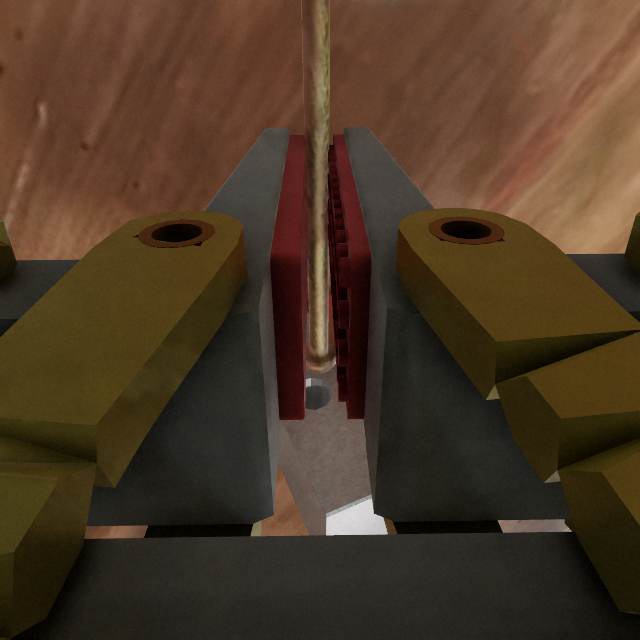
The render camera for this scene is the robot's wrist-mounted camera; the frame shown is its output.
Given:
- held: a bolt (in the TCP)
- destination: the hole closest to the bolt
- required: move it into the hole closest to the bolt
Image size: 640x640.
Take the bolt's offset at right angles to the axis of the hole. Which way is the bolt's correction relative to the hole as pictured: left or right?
Left

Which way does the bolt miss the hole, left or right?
right

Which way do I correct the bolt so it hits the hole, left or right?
left

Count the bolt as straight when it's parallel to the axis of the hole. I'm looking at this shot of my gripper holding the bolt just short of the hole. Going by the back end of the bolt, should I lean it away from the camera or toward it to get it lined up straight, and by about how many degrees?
Toward the camera, 5°

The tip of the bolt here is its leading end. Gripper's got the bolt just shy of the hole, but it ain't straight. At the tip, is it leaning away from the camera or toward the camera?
Toward

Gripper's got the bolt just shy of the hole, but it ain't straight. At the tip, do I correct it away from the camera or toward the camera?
Away

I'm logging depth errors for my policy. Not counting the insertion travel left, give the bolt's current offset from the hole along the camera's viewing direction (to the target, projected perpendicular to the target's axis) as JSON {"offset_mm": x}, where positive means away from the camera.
{"offset_mm": 0.7}

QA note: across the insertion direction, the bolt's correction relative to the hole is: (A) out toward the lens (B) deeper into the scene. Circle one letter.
A

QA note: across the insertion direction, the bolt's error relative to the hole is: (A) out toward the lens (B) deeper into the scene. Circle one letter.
B
